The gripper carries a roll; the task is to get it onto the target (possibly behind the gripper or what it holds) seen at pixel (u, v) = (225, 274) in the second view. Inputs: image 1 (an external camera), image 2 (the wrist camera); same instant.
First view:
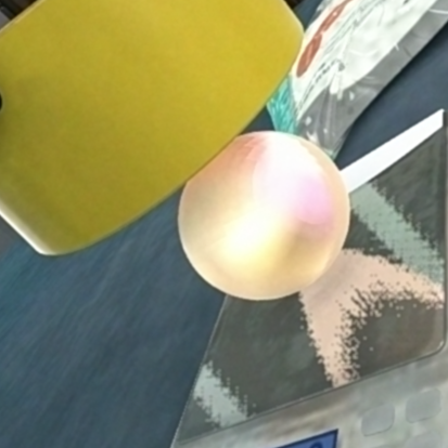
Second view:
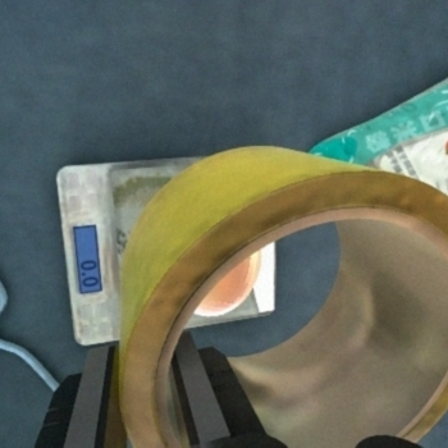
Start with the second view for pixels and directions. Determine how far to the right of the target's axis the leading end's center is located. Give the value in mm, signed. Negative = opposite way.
5.4
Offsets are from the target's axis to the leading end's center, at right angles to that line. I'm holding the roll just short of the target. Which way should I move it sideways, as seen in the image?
Left.
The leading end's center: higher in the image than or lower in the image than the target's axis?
higher
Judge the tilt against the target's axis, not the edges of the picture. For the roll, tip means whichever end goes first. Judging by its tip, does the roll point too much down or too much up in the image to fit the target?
up
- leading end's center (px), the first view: (167, 125)
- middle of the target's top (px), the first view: (206, 162)
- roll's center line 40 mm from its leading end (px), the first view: (79, 24)
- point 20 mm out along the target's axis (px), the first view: (157, 117)
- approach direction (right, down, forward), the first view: [0.71, 0.67, 0.20]
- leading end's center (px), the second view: (249, 274)
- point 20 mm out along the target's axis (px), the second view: (241, 291)
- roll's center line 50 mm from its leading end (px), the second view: (320, 364)
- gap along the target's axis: 14.9 mm
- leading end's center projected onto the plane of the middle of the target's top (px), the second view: (237, 263)
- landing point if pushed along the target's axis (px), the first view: (202, 157)
